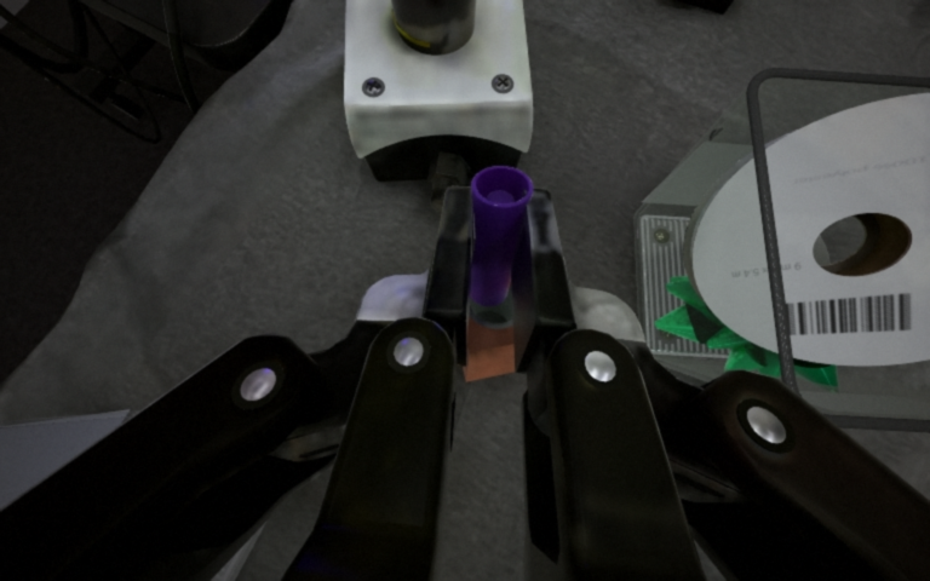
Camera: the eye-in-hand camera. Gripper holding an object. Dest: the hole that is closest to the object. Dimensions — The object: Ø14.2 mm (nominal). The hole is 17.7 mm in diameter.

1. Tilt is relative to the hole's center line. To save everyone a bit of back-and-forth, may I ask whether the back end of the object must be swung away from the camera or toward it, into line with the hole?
Away
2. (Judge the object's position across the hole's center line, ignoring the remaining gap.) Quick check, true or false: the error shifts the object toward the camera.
False
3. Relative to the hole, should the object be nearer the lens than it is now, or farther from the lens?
Nearer
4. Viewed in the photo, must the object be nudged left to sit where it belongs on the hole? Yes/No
No
